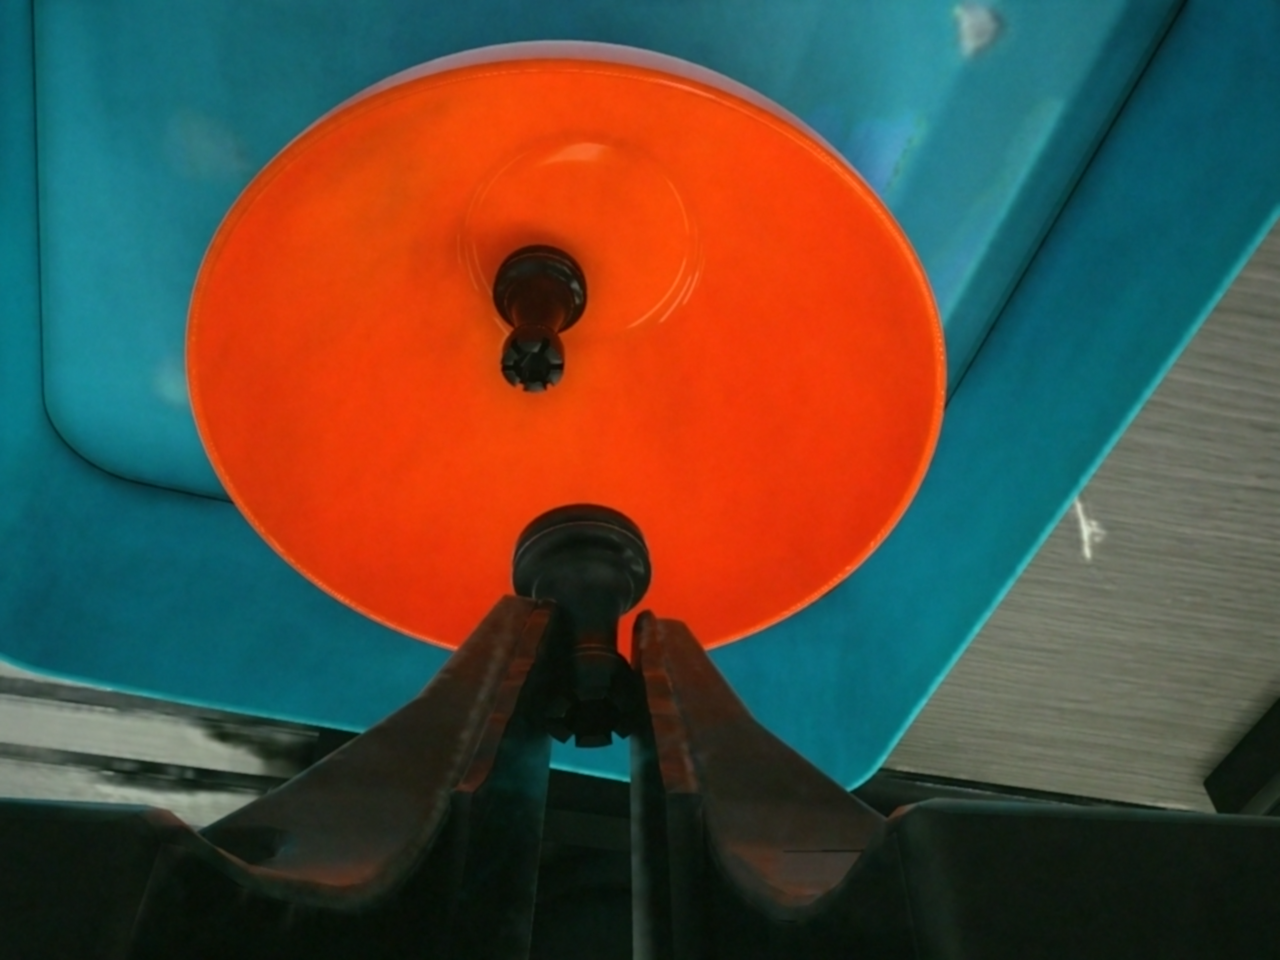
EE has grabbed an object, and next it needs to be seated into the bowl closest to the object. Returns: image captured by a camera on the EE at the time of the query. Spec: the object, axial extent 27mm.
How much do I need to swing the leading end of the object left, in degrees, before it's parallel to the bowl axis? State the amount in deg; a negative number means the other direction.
-5
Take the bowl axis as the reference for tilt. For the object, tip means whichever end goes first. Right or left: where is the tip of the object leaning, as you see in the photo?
left
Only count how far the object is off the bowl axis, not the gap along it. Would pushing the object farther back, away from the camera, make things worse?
No
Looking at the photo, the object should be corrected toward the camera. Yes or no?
No
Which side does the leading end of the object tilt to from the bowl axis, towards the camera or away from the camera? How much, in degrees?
away, 1 degree
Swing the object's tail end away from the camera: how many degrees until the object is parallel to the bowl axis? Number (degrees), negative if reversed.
1
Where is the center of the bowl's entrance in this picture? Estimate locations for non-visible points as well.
(568, 426)
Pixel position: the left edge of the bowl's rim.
(200, 404)
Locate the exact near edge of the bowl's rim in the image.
(587, 74)
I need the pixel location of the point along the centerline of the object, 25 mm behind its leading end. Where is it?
(591, 703)
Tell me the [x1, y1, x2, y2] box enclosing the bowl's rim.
[195, 74, 933, 662]
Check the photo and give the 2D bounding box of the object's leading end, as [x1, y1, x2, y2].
[512, 500, 647, 598]
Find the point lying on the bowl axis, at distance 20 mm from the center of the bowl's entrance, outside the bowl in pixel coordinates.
(562, 515)
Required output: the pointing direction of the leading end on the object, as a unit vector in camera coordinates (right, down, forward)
[-0.09, -0.64, 0.76]
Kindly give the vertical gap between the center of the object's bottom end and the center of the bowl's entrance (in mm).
32.9 mm
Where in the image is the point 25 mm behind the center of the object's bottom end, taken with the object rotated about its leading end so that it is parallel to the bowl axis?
(572, 706)
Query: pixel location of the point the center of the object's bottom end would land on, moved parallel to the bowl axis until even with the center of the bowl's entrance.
(587, 396)
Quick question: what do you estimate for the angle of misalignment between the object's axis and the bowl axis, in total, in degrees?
5 degrees
